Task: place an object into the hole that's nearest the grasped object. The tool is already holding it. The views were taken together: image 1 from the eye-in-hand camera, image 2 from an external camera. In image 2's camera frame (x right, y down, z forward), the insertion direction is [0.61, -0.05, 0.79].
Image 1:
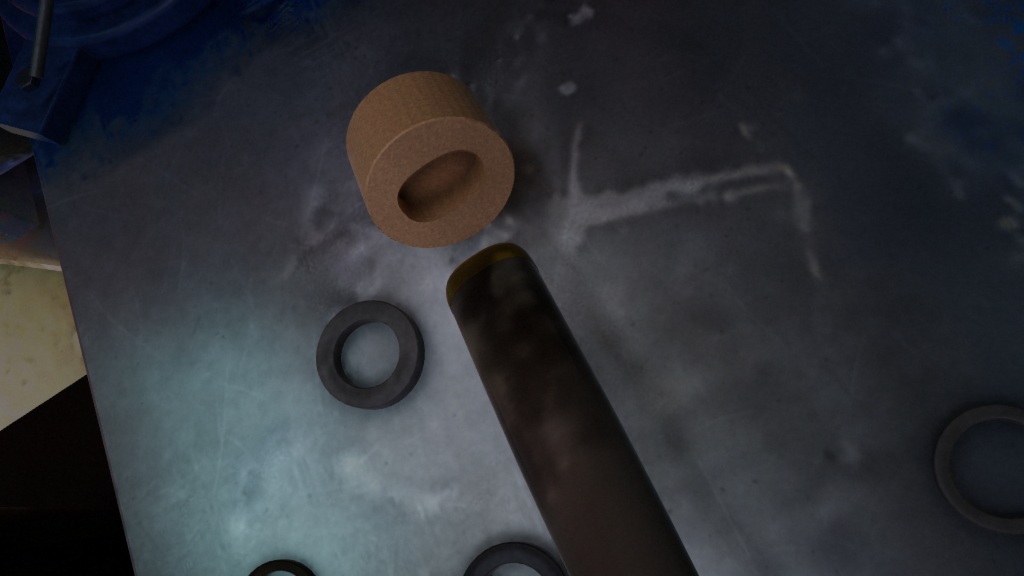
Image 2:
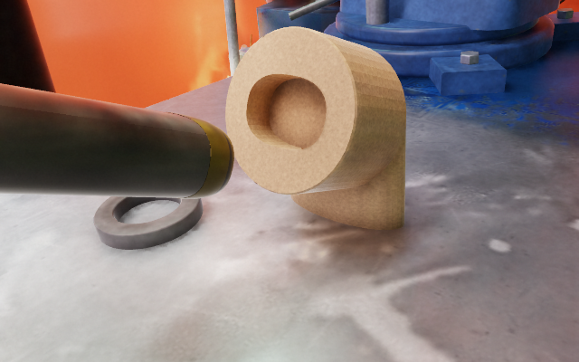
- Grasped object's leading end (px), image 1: (485, 272)
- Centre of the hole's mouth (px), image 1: (442, 187)
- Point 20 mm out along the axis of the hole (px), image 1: (459, 221)
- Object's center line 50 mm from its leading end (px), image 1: (536, 374)
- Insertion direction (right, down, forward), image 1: [-0.34, -0.64, 0.69]
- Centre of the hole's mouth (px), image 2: (283, 111)
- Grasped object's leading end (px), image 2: (200, 157)
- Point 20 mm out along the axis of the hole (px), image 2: (240, 107)
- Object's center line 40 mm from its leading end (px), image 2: (64, 143)
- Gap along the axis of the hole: 31.0 mm
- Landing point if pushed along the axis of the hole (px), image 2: (271, 156)
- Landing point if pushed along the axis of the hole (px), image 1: (458, 217)
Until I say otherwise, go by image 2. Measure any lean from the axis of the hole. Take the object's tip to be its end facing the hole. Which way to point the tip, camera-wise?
Toward the camera.
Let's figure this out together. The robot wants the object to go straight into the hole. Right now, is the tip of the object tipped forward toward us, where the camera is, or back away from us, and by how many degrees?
Back away from us, 1.5 degrees.
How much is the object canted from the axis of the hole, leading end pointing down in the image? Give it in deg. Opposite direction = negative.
5.0
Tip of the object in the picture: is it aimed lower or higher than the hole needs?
lower
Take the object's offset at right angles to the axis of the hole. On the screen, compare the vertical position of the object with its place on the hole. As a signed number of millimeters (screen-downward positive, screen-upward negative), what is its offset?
+14.4 mm
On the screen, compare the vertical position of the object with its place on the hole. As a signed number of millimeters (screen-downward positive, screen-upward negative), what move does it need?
-14.4 mm
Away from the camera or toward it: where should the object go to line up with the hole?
Toward it
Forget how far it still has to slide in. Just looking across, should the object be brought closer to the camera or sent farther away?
closer
